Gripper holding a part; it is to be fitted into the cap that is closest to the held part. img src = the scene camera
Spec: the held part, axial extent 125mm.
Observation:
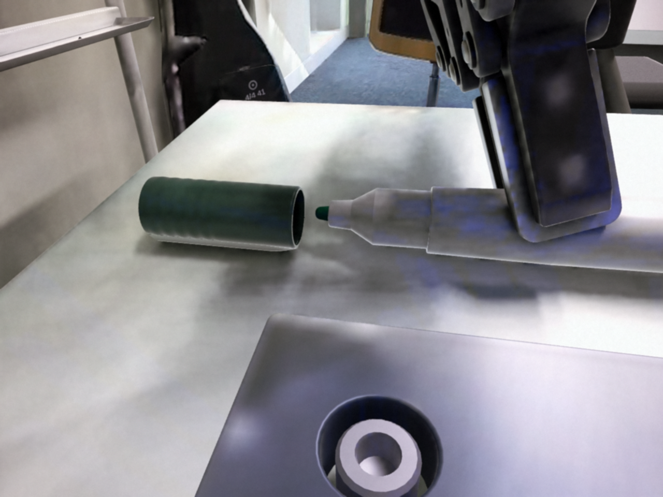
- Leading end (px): (315, 212)
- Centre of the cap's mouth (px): (298, 217)
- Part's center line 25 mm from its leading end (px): (409, 218)
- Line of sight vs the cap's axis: 78°
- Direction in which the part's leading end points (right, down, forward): [-0.98, -0.08, 0.16]
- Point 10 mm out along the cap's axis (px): (335, 220)
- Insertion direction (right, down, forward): [-0.99, -0.09, 0.13]
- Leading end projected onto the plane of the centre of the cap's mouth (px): (298, 211)
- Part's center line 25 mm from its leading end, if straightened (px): (409, 220)

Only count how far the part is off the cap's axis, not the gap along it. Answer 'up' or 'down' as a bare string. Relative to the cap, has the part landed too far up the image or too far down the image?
up

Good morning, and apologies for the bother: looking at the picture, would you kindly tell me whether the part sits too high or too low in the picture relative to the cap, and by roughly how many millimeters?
Too high, by 1.7 mm

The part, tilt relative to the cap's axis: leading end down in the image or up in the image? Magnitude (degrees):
1° down

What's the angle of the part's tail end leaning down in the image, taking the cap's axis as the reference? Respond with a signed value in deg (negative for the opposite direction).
-1
